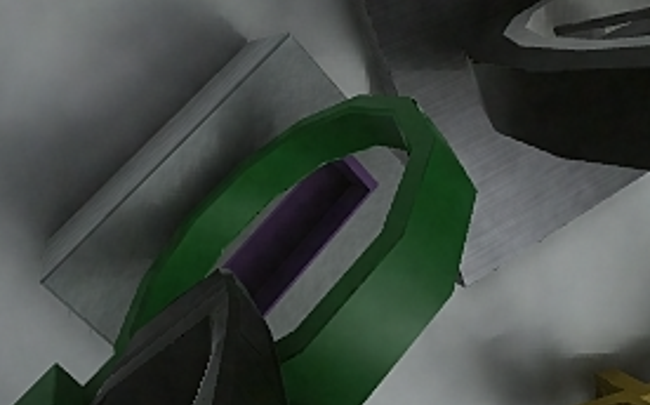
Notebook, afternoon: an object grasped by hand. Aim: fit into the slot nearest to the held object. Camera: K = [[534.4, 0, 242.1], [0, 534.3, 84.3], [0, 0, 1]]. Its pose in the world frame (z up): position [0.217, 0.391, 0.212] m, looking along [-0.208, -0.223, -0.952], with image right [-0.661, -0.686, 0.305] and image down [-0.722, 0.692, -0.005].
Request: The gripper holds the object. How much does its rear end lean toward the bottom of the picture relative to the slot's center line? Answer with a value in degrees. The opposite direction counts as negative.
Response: 0
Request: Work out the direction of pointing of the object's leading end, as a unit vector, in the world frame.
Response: [-0.01, -0.01, -1.00]
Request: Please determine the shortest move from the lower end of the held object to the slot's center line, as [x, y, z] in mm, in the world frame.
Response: [-21.3, -2.1, 0.0]
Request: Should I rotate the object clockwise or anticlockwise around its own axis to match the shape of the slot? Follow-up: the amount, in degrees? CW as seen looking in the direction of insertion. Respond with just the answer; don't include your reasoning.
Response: anticlockwise, 2°
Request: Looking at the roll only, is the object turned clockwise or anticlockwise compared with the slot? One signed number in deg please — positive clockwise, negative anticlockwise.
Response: +2
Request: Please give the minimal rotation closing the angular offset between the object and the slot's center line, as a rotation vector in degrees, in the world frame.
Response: [0, -1, 0]
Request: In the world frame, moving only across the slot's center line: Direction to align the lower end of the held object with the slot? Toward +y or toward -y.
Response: -y
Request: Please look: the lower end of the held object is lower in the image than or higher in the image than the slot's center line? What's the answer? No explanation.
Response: higher
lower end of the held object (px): [228, 204]
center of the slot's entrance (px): [282, 248]
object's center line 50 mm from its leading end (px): [308, 265]
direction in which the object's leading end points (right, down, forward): [-0.29, 0.01, 0.96]
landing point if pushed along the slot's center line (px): [225, 202]
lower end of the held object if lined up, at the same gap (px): [286, 252]
